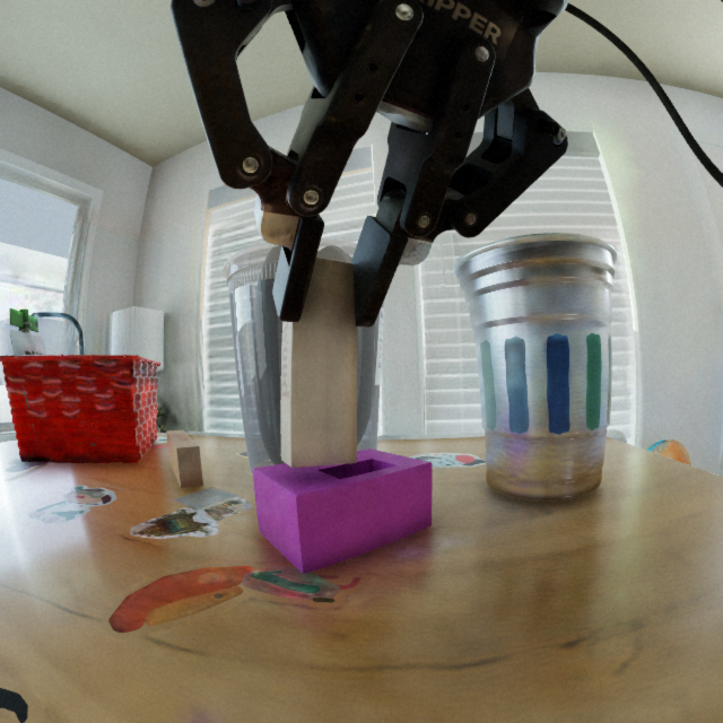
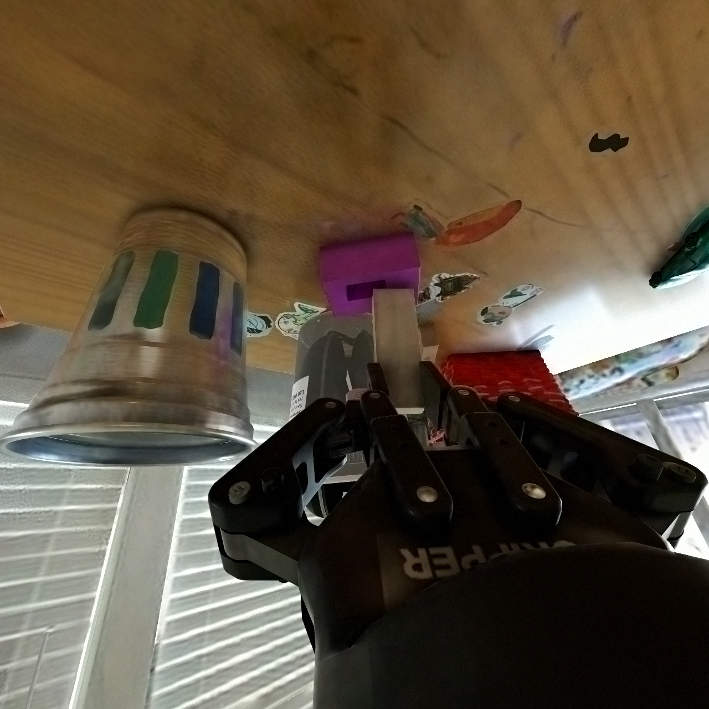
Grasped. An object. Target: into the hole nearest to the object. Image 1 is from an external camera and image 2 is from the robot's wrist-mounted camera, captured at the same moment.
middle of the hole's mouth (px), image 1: (357, 468)
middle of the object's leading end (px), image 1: (318, 462)
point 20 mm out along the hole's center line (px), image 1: (355, 418)
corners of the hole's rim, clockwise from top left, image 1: (317, 469), (371, 458), (397, 465), (339, 479)
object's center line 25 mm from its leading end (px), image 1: (318, 395)
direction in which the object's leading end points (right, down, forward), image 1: [0.00, 1.00, -0.09]
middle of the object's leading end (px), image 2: (392, 295)
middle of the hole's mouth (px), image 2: (366, 290)
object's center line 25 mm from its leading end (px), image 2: (394, 329)
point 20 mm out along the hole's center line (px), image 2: (369, 316)
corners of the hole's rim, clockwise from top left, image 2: (343, 285), (386, 279), (387, 295), (347, 301)
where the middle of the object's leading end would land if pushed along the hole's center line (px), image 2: (391, 289)
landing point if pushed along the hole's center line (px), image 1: (319, 473)
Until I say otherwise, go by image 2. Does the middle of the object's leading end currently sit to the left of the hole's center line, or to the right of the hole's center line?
right
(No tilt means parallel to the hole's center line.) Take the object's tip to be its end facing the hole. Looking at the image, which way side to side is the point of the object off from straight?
Right
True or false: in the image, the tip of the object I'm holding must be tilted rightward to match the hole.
False
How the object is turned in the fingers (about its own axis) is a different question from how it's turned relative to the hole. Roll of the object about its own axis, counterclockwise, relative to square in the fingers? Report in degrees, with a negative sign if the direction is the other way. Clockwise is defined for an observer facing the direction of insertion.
1
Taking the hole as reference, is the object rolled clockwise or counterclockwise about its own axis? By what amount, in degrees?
clockwise, 9 degrees
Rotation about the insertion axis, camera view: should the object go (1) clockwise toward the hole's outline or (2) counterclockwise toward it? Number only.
2
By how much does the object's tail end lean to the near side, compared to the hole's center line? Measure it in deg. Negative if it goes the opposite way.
-1
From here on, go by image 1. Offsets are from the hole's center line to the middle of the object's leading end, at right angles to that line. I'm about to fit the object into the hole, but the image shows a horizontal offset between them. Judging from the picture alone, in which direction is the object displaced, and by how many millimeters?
Left, 14.9 mm.
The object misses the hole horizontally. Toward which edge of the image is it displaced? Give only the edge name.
left
